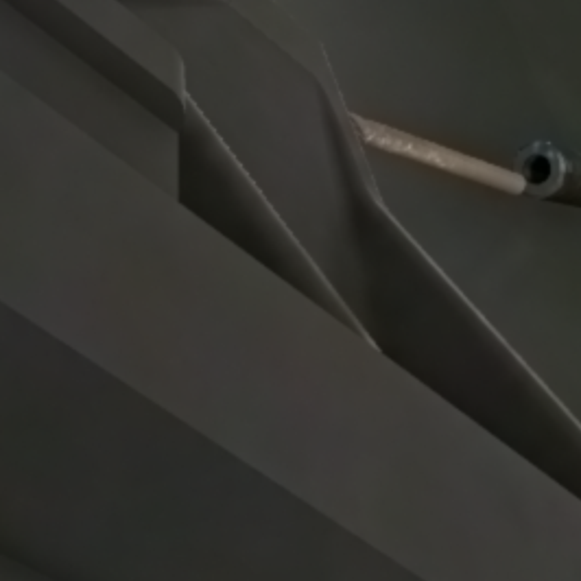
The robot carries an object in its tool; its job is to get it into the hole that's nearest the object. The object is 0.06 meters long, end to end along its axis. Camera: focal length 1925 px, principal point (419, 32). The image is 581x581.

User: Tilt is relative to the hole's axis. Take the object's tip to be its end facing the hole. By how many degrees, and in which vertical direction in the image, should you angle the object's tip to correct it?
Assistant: 4° up
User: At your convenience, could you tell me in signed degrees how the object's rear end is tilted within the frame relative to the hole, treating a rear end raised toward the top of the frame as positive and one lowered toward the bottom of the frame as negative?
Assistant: +4°
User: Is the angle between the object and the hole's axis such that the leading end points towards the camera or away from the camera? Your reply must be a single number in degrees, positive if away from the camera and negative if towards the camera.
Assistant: -7
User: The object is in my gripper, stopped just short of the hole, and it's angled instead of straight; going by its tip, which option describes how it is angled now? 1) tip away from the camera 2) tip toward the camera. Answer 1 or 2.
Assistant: 2
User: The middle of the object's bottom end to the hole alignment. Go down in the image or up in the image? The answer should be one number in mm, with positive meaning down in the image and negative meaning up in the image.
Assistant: -2
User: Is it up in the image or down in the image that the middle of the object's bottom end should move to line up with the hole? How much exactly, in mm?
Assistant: 2 mm up
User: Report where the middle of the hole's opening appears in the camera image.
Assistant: (536, 169)
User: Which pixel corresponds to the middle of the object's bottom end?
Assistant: (517, 184)
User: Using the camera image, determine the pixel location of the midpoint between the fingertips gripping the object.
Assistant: (249, 25)
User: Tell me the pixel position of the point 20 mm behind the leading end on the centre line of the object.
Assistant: (420, 150)
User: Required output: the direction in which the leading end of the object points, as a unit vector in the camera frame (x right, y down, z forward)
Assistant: [0.52, 0.24, 0.82]
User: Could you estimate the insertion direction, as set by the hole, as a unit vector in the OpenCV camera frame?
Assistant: [0.43, 0.15, 0.89]
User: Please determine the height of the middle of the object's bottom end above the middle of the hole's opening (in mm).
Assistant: 5
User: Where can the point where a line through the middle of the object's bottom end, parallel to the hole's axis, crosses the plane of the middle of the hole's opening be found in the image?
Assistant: (536, 188)
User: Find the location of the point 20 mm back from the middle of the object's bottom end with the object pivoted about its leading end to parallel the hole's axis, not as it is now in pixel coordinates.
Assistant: (438, 167)
